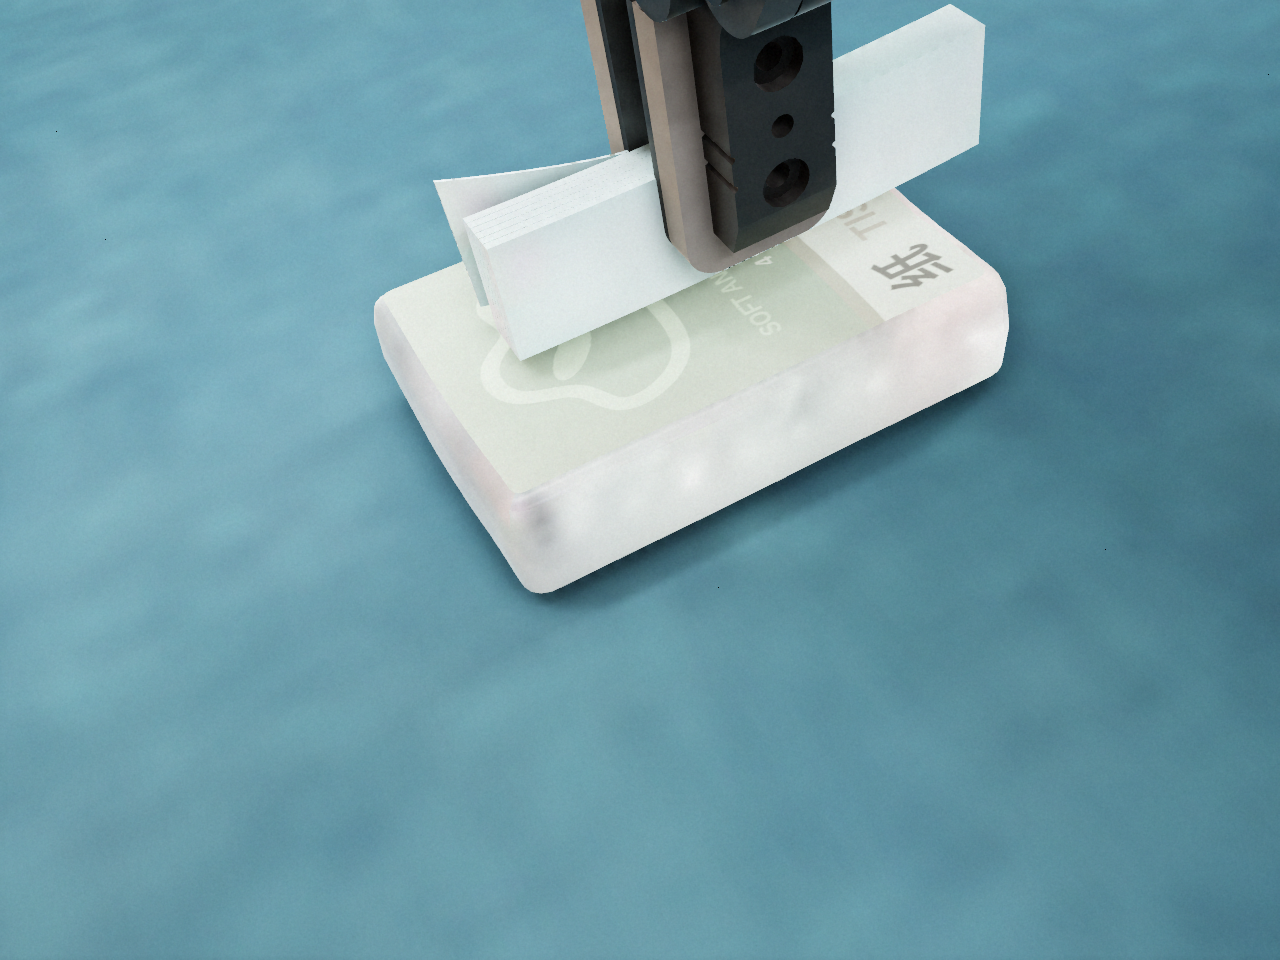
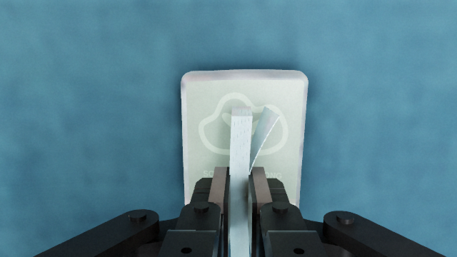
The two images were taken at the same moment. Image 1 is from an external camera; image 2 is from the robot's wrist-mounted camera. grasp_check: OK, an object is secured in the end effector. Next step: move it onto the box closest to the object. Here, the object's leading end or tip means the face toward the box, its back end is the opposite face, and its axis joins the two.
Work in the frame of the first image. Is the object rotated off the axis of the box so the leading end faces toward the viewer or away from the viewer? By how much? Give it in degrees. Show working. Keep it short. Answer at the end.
If it were straight, the object would be seen about 54° from end-on
It's seen about 53° from end-on
Its back end leans 54 - 53 = 1° toward the viewer, so its leading end points away from the viewer
=> away, 1 deg
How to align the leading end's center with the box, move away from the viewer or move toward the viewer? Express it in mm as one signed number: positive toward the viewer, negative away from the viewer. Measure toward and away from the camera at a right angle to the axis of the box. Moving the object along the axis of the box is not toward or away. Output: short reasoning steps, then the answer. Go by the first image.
The first image: leading end at (740, 230), box at (674, 279)
The second image: leading end at (243, 188), box at (244, 162)
Let g be the gap along the axis, d the offset away from the first image's camera, and s the offset to the right in the first image
s ≈ 10.2 mm
In the first image it looks 5.3 mm out along the axis: 0.8 g + 0.6 d - 0.02 s = 5.3
In the second image it looks -1.8 mm across the axis (right is positive): 0.83 d - 0.55 s = -1.8
Solving: g = 3.4 mm, d = 4.6 mm
=> 4.6
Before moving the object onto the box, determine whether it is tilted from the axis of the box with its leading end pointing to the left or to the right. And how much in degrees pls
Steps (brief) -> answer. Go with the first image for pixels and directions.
Leading end at (740, 230)
10 mm back along its center line: (733, 171)
If it were straight, that would be at (733, 169)
The difference has a component of 0.6 px to the left
At about 7.42 px/mm, that's 0.6 / 7.42 = 0.1 mm
Its back end leans asin(0.1 / 10) = 1° that way, so its leading end points to the right
=> right, 1 deg
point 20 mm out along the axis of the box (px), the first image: (654, 157)
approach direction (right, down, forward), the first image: [0.15, 0.68, 0.72]
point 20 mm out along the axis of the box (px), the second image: (246, 180)
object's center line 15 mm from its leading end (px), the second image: (244, 203)
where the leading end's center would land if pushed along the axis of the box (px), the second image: (243, 185)
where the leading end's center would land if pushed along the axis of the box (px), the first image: (742, 249)
